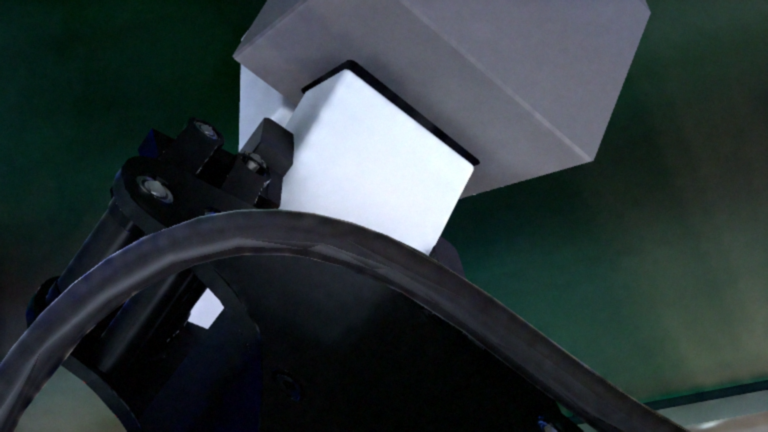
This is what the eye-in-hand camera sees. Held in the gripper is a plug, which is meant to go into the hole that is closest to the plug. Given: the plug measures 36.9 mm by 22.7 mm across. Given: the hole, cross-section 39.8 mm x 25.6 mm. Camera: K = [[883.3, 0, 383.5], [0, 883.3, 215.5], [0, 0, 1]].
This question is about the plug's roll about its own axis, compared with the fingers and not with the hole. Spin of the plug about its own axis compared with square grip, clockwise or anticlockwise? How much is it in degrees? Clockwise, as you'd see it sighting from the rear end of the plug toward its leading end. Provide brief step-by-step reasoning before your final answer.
Across its leading end, its midline runs from (325, 78) to (450, 173)
Square in the fingers, that would run from (323, 79) to (453, 172)
So it's rolled about 4° clockwise
So: clockwise, 4 deg
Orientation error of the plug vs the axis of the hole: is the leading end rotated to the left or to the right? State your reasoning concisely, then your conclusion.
Leading end at (389, 127)
20 mm back along its center line: (349, 200)
If it were straight, that would be at (352, 199)
The difference has a component of 3.0 px to the left
At about 4.62 px/mm, that's 3.0 / 4.62 = 0.6 mm
Its rear end leans asin(0.6 / 20) = 2° that way, so its leading end points to the right
So: right
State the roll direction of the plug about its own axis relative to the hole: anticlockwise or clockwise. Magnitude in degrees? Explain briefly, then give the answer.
Across its leading end, its midline runs from (325, 78) to (450, 173)
Matched to the hole, that would run from (326, 77) to (449, 173)
So it's rolled about 2° anticlockwise
So: anticlockwise, 2 deg
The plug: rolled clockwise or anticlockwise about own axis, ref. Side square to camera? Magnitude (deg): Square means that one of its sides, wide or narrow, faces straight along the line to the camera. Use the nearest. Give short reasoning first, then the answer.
Across its leading end, its midline runs from (325, 78) to (450, 173)
Square to the camera, that would run from (318, 87) to (461, 167)
So it's rolled about 18° clockwise
So: clockwise, 18 deg
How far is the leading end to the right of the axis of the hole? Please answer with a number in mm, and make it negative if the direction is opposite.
0.3
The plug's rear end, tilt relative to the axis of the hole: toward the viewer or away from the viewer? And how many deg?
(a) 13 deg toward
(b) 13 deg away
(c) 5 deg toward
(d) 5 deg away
d
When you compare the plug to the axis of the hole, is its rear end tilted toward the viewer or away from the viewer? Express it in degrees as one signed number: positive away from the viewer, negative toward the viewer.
5
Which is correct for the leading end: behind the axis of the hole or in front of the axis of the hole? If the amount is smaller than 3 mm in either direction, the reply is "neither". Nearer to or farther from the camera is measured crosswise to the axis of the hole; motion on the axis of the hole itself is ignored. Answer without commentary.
in front
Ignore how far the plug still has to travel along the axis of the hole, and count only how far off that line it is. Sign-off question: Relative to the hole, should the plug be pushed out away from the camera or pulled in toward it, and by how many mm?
Out away from the camera, 7.8 mm
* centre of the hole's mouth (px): (389, 126)
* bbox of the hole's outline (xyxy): [298, 57, 482, 183]
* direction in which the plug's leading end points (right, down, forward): [0.45, -0.83, 0.33]
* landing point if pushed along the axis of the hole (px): (397, 111)
